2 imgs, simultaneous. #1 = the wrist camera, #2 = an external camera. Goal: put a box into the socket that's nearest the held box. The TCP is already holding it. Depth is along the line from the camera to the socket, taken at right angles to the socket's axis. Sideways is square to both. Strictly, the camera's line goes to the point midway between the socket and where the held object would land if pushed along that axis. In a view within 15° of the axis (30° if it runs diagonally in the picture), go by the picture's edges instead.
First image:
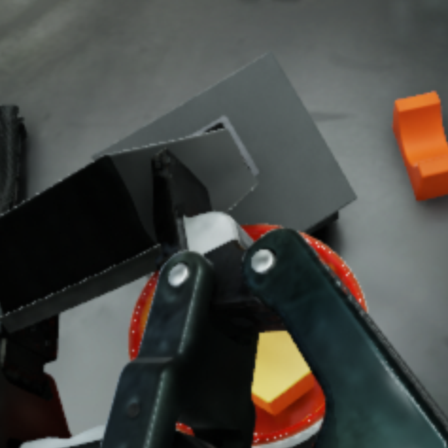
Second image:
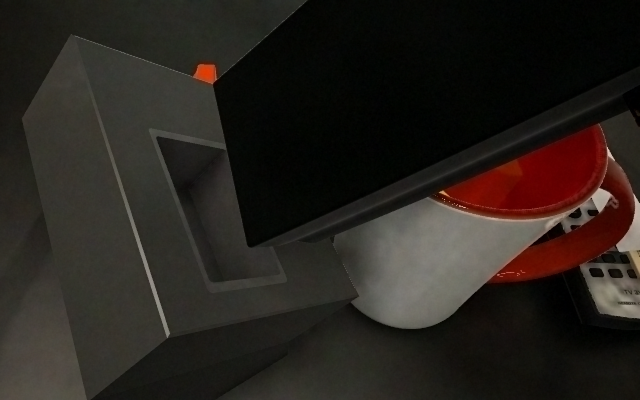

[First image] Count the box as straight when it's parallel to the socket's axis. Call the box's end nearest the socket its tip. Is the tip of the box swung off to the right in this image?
Yes.
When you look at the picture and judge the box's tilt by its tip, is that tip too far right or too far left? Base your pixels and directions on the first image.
The tip is too far right.
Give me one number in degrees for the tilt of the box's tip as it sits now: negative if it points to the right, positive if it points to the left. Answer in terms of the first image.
-14°
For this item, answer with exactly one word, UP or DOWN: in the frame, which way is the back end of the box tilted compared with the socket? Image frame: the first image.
DOWN
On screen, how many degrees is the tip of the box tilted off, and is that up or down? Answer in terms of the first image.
3°, up
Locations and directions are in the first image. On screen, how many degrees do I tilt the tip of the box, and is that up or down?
3°, down
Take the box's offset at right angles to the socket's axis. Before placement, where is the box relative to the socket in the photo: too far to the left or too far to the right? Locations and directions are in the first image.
It's too far to the right.
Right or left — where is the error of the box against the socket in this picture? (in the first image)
Right
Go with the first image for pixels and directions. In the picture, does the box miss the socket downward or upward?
It misses downward in the picture.
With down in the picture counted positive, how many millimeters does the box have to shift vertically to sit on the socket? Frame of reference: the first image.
-2.0 mm
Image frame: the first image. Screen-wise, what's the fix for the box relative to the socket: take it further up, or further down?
Take it further up on the screen.
